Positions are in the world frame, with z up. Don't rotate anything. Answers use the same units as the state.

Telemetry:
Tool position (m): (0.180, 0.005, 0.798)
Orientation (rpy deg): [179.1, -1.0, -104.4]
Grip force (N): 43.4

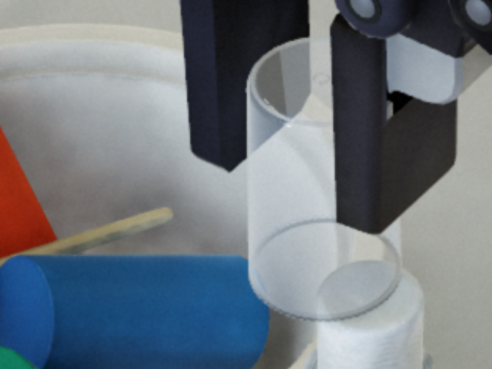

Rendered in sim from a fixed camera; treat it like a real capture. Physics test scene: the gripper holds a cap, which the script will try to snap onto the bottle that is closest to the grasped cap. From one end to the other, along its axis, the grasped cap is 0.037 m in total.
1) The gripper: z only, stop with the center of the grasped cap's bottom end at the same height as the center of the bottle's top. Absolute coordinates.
(0.180, 0.005, 0.797)
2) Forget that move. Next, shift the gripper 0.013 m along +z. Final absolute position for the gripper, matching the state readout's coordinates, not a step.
(0.180, 0.005, 0.811)
